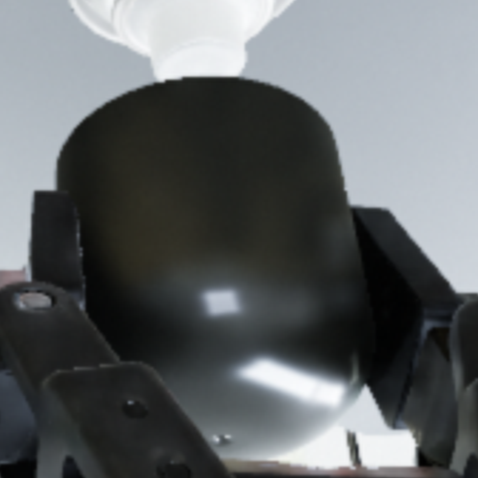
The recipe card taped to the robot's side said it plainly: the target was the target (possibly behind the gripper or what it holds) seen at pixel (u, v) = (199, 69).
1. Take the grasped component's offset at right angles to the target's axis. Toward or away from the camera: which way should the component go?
Toward the camera

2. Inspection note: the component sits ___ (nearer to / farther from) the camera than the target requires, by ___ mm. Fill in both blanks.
Farther from, 3 mm

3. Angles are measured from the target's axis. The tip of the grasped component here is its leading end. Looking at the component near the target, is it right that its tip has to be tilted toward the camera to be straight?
Yes

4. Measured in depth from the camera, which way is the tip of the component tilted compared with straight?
Away from the camera

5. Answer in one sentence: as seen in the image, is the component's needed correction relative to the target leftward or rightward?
Its needed correction is rightward.

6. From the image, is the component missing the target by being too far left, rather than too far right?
Yes

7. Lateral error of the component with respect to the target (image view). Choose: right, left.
Left
